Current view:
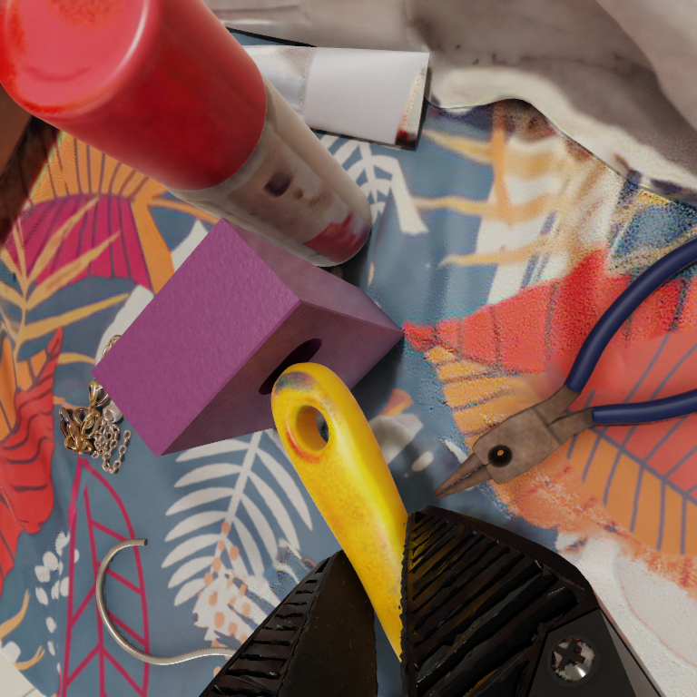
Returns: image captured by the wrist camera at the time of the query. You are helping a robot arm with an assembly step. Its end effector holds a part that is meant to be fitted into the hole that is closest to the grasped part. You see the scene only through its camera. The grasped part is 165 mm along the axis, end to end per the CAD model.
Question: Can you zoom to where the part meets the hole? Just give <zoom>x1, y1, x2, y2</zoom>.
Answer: <zoom>140, 260, 510, 630</zoom>
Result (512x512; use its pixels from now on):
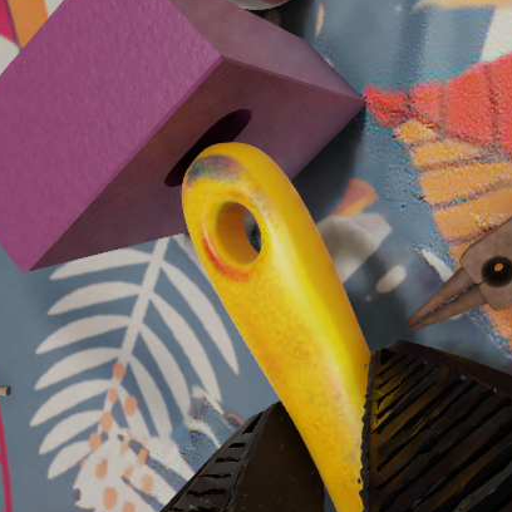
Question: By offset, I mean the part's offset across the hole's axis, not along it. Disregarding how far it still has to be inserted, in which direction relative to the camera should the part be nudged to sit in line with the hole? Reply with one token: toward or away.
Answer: away
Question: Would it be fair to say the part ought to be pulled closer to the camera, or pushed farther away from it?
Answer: pushed
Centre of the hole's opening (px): (209, 148)
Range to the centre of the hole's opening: 13.6 cm
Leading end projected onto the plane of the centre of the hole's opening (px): (199, 134)
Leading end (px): (209, 146)
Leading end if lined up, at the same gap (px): (219, 159)
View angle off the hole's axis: 74°
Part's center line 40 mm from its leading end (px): (320, 366)
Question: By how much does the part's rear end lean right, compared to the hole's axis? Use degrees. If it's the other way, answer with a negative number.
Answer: -15
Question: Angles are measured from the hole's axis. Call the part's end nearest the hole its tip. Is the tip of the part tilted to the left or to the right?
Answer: The tip is tilted to the right.
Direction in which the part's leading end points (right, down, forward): [-0.46, -0.85, 0.26]
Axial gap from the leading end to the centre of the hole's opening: 0.0028 m
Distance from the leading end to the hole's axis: 0.0102 m
